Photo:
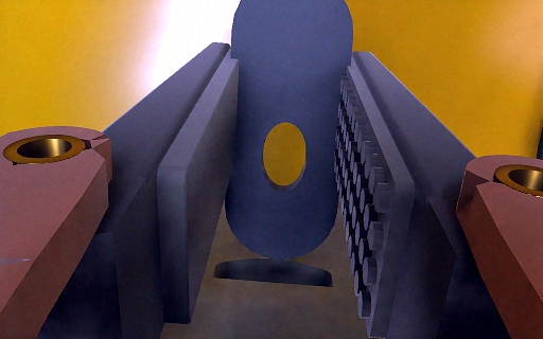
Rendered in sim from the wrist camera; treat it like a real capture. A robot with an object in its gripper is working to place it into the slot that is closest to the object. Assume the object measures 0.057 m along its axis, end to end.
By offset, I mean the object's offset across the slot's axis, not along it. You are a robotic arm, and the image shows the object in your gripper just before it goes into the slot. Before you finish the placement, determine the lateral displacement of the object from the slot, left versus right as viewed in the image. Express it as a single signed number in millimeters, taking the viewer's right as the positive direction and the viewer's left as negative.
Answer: +0.7 mm

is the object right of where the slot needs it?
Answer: yes

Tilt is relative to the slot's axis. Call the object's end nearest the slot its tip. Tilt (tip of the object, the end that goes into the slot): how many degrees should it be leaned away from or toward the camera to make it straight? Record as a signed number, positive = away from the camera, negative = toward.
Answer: 8°

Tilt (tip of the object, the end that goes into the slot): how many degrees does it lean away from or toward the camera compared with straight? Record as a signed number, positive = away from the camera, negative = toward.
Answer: -8°

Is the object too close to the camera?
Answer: Yes.

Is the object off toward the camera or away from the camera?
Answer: toward the camera

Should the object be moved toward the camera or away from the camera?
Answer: away from the camera
